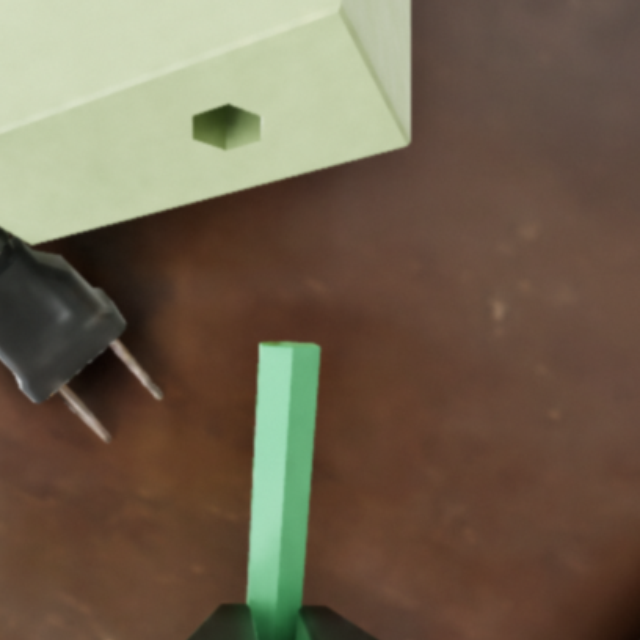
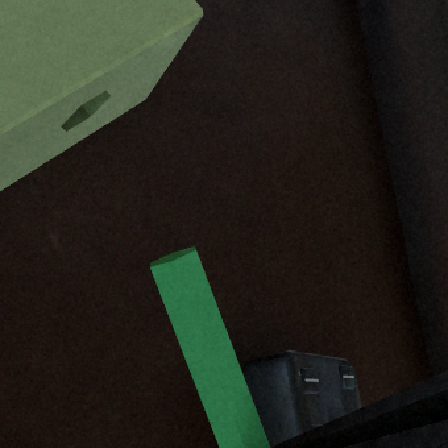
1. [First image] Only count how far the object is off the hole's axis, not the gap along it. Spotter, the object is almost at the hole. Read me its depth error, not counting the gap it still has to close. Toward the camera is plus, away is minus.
-10 mm
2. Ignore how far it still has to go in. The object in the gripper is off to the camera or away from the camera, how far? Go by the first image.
Away from the camera, 10 mm.
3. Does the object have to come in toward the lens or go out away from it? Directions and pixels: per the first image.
in
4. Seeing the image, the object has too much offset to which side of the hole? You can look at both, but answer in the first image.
The right
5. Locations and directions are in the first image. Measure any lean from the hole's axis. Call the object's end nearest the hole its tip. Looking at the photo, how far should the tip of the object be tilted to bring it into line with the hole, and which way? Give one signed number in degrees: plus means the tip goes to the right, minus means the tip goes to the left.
-2°
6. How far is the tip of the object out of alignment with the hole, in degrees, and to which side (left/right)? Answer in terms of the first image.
2 degrees, right
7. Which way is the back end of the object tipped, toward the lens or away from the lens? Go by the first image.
Away from the lens
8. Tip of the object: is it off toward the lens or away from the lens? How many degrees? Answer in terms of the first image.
Toward the lens, 22°
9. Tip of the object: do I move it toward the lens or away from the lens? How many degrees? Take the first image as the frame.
Away from the lens, 22°
